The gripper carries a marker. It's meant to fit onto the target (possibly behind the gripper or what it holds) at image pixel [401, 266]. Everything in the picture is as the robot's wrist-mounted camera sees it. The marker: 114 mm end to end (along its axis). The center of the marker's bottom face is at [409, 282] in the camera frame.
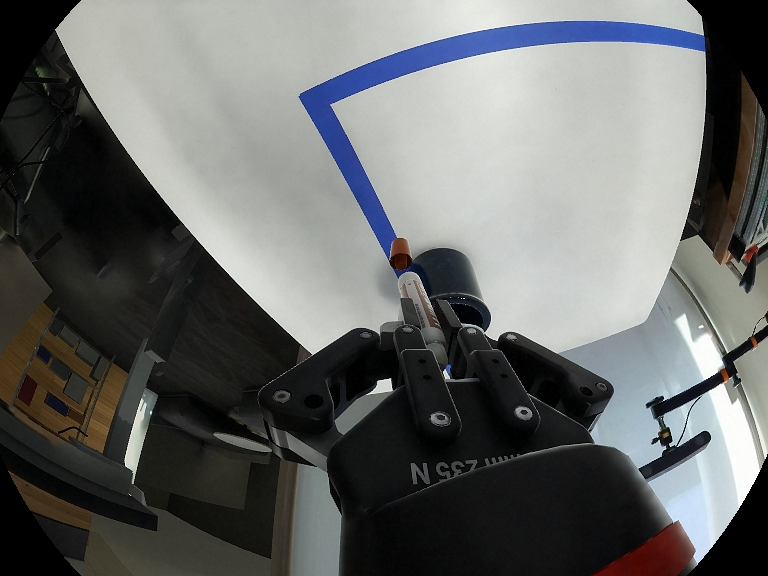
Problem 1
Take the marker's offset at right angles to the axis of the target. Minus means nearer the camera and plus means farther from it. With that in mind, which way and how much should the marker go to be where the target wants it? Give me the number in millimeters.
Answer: -7 mm
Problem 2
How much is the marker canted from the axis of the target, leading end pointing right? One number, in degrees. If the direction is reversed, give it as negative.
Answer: -6
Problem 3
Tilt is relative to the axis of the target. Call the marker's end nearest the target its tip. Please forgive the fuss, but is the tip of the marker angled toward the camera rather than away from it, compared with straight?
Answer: No
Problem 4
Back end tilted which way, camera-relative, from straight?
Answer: Toward the camera.
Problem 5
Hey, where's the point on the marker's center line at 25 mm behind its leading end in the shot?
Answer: [413, 296]
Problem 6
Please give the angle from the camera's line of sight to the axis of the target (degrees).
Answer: 42
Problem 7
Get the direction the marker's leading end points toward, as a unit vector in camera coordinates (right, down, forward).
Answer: [-0.05, -0.40, 0.92]
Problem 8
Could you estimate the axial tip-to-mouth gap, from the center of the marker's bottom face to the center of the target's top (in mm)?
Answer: 11
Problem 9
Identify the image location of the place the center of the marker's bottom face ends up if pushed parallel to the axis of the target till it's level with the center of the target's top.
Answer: [408, 272]
